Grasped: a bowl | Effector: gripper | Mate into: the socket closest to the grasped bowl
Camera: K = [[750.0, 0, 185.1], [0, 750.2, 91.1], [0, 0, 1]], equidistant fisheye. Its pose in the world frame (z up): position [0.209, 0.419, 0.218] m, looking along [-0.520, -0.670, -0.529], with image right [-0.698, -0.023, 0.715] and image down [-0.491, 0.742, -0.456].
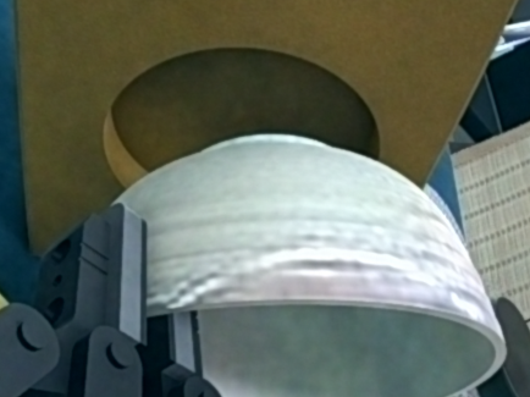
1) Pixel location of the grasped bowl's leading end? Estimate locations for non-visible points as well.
(267, 183)

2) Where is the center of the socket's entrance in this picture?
(240, 154)

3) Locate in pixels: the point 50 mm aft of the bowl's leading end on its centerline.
(270, 347)

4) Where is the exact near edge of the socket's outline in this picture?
(243, 47)

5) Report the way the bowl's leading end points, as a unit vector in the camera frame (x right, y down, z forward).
[0.04, -0.79, 0.61]

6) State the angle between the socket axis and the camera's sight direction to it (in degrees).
48°

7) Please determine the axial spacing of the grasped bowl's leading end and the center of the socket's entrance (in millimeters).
12.2 mm

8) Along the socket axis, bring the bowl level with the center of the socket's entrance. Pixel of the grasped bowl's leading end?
(268, 152)

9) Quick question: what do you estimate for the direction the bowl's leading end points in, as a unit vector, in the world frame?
[0.05, -1.00, 0.06]

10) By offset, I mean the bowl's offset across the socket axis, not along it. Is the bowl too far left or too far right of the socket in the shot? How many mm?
Right, 8.2 mm

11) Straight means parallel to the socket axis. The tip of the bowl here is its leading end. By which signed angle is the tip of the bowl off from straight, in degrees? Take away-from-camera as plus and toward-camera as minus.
-9°

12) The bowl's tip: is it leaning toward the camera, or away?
toward

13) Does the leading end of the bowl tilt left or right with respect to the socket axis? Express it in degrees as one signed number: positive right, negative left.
-3

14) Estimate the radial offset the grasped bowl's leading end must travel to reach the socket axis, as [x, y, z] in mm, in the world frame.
[4.4, -0.5, -7.1]
